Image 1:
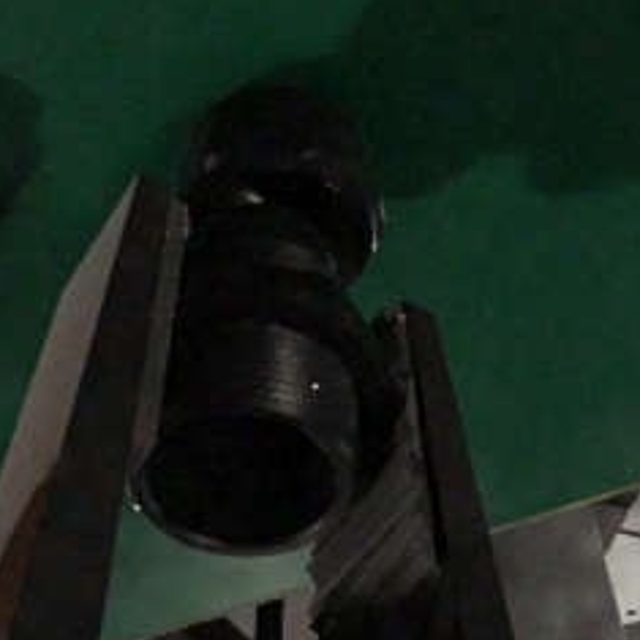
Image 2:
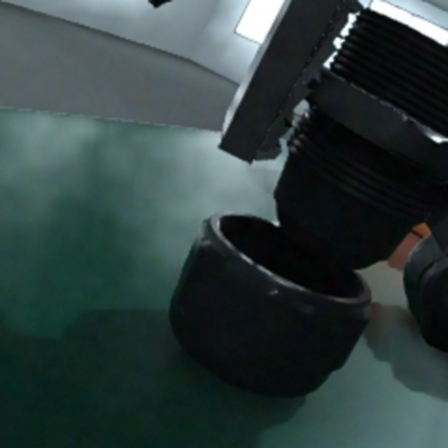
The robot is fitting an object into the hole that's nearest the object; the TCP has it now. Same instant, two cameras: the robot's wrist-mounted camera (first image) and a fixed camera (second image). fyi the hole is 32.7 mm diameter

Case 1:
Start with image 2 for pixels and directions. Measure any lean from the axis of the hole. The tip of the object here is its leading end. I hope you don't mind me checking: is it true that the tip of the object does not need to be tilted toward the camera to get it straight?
No
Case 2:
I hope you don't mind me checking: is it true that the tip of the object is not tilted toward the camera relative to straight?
Yes
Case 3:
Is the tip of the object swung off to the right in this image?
No.
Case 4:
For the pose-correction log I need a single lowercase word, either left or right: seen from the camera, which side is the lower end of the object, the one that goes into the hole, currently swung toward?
left
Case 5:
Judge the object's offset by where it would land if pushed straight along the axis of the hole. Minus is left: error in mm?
4 mm
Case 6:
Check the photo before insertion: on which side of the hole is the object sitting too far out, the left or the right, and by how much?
The right, 4 mm
